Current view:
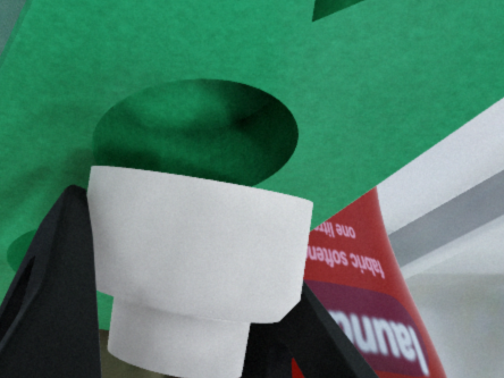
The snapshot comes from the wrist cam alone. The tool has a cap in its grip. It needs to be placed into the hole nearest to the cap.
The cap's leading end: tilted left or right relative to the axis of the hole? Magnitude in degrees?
Right, 11°
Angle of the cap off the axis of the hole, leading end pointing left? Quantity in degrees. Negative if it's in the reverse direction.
-11
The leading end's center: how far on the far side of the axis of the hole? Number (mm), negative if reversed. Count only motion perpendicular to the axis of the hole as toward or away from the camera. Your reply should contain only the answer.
-6.5
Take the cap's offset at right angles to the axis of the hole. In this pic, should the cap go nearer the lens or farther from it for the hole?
Farther
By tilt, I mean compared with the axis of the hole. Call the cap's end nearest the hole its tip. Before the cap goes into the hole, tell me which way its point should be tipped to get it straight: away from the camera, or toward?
Away
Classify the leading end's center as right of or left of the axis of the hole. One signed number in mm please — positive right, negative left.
0.9
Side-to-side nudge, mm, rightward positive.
-0.9 mm
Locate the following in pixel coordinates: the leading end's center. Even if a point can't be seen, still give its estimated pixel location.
[199, 184]
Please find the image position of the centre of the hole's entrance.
[193, 146]
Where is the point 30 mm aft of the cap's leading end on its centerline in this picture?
[175, 340]
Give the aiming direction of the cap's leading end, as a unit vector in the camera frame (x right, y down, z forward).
[0.17, -0.96, 0.24]
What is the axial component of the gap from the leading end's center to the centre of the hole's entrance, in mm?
13.6 mm
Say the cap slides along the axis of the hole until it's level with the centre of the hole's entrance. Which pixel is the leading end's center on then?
[197, 129]
